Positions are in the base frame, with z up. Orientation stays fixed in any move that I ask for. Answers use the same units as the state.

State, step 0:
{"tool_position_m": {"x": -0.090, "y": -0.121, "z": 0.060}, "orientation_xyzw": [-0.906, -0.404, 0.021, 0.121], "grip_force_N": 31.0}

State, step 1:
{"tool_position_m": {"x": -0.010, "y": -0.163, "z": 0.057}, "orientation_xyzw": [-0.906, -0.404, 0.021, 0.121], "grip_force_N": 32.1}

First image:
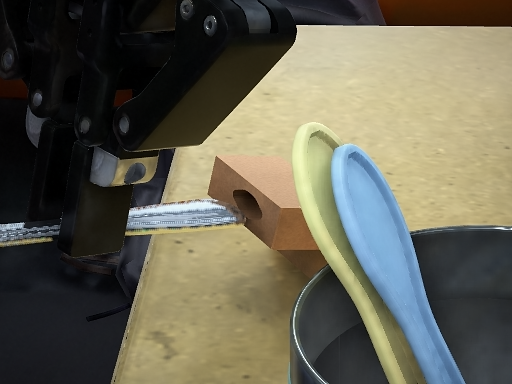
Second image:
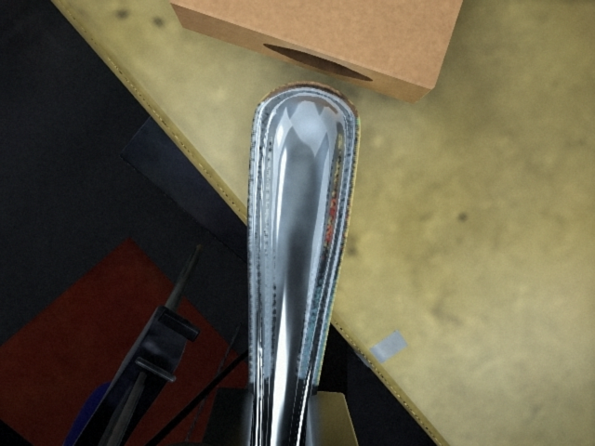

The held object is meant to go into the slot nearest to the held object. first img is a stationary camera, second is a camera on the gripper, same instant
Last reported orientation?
[-0.906, -0.404, 0.021, 0.121]
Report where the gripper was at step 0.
{"x": -0.090, "y": -0.121, "z": 0.060}
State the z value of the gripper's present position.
0.057
